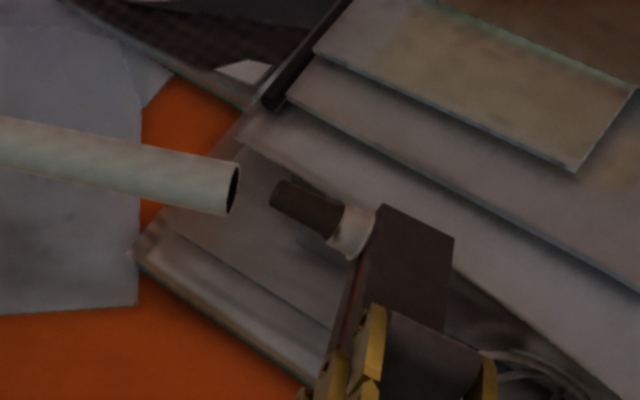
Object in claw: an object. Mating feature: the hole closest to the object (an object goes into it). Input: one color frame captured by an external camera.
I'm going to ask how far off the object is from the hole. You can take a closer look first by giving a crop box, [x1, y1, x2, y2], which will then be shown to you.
[210, 70, 410, 270]
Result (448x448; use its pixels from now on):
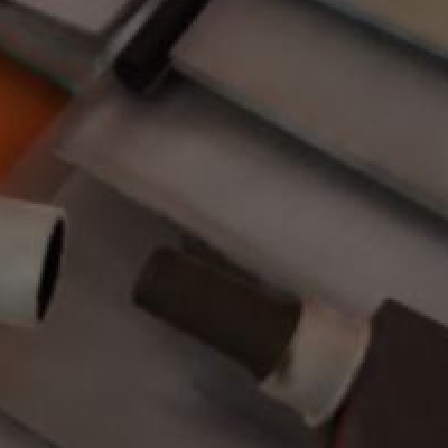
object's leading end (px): (145, 273)
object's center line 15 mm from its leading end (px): (253, 328)
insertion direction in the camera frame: [-0.97, -0.20, 0.12]
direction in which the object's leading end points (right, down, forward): [-0.87, -0.45, -0.20]
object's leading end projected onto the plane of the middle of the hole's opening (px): (52, 253)
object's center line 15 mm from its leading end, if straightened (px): (266, 298)
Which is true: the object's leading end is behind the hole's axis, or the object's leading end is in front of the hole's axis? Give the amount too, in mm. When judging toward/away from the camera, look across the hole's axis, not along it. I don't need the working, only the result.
1.6 mm in front
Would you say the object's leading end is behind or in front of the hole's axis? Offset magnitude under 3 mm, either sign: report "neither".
neither
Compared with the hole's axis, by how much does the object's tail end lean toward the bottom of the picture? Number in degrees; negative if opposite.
15
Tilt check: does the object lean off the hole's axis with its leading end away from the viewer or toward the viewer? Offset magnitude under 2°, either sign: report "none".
toward
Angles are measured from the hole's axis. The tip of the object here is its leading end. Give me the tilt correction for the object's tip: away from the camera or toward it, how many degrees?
Away from the camera, 19°
